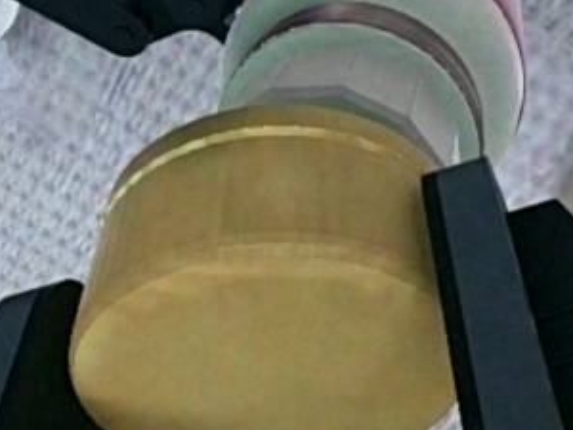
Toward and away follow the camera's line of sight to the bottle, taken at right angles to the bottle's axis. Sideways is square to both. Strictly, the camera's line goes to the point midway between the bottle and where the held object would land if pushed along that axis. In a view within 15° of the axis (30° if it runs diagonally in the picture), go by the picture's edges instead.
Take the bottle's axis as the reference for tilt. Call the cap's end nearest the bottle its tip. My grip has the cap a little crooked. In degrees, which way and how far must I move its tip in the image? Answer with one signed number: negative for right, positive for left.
-16°
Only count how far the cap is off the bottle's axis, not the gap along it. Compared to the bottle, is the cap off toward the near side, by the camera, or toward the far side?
Toward the near side, 0.7 mm.
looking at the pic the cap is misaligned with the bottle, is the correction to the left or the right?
to the right
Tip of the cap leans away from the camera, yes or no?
No
